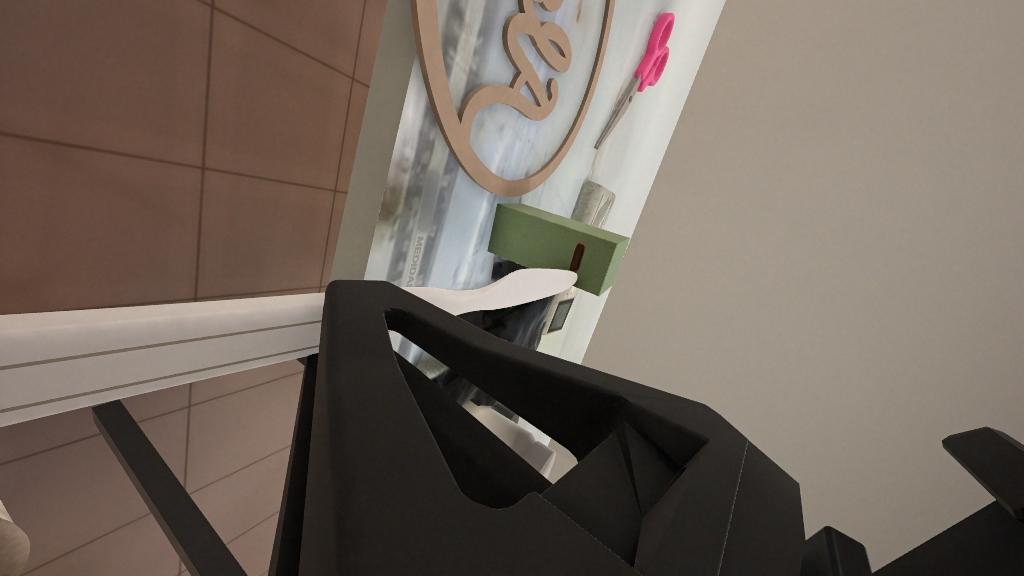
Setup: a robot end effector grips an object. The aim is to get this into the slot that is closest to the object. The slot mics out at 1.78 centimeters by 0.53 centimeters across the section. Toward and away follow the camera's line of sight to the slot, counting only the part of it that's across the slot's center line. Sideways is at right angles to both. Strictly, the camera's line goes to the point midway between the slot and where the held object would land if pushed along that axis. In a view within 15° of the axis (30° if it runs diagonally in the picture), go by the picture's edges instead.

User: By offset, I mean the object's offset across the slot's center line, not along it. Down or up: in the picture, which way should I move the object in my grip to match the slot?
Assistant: up
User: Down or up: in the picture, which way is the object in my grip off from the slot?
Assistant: down
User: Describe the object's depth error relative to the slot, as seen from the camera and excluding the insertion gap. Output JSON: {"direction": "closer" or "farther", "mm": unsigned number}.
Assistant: {"direction": "farther", "mm": 5.5}
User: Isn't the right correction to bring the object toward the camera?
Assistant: Yes
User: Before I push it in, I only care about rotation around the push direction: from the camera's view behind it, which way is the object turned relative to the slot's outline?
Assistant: Clockwise
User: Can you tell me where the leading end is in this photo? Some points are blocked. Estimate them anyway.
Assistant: [575, 280]
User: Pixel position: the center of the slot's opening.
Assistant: [576, 259]
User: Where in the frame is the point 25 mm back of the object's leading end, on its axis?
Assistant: [555, 283]
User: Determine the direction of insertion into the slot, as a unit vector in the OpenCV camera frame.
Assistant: [0.50, -0.21, 0.84]
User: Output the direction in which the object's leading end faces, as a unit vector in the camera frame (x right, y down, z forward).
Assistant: [0.55, -0.07, 0.83]
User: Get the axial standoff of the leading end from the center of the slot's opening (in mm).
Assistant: 2.9
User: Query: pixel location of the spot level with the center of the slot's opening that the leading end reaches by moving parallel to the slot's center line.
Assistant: [576, 279]
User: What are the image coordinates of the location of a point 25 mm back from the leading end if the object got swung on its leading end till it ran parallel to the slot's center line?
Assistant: [557, 290]
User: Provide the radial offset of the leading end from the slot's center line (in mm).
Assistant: 11.8
